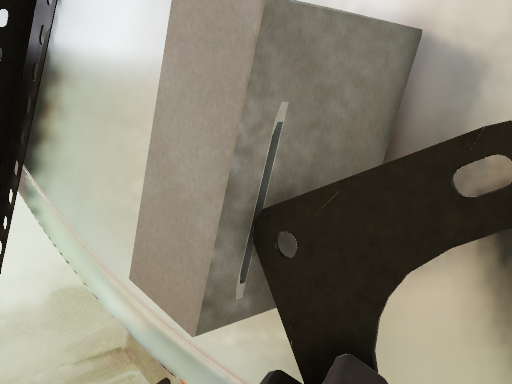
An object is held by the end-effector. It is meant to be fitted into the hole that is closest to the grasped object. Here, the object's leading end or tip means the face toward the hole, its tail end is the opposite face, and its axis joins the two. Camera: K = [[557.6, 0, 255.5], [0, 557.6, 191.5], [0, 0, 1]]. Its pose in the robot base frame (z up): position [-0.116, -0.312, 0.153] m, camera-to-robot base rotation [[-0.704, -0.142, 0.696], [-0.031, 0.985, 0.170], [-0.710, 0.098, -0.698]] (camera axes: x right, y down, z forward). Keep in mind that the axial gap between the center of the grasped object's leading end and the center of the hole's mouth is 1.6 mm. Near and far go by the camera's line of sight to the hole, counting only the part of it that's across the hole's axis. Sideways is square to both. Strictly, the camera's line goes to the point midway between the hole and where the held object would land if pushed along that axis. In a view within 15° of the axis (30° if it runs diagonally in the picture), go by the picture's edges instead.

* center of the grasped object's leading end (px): (253, 222)
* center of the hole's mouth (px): (259, 207)
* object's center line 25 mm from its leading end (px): (330, 273)
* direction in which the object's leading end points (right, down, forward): [-0.71, -0.44, 0.54]
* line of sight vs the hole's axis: 52°
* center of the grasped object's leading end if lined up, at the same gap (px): (263, 209)
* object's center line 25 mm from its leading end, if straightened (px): (327, 268)
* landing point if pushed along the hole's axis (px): (249, 219)

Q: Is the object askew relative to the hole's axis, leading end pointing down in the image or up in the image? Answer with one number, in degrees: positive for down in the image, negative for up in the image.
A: -1

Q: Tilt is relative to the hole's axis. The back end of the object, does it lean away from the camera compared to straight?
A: Yes

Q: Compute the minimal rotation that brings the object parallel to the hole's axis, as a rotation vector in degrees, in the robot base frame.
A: [1, 5, 4]

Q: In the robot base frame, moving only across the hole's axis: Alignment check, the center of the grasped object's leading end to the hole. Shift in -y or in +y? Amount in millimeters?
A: 3 mm -y

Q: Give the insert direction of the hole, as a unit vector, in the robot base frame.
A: [0.97, -0.26, 0.00]

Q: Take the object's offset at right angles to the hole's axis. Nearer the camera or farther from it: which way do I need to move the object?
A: Farther from it.

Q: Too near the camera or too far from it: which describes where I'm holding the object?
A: Too near the camera.
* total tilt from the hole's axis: 6°
